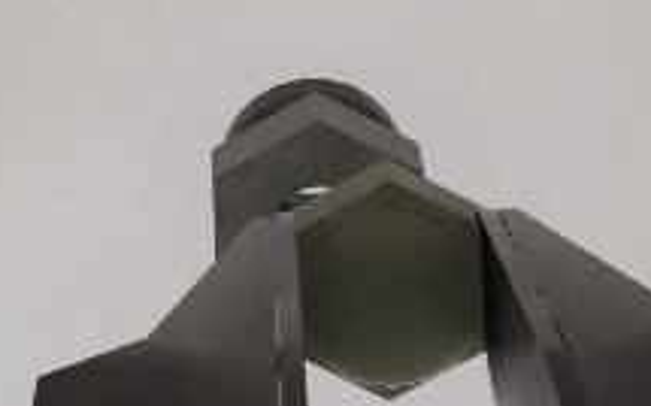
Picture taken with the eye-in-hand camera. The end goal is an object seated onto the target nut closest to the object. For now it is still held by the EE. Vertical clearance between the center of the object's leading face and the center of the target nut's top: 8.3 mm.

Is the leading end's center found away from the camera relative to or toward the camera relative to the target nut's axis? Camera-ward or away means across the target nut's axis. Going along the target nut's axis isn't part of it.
Toward
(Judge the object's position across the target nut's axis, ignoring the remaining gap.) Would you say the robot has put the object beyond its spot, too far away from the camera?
No
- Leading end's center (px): [384, 263]
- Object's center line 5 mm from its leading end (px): [391, 300]
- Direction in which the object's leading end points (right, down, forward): [0.02, -0.35, 0.94]
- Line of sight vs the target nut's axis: 26°
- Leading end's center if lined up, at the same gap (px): [327, 295]
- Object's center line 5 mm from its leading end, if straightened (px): [391, 300]
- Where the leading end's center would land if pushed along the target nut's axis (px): [375, 205]
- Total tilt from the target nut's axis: 0°
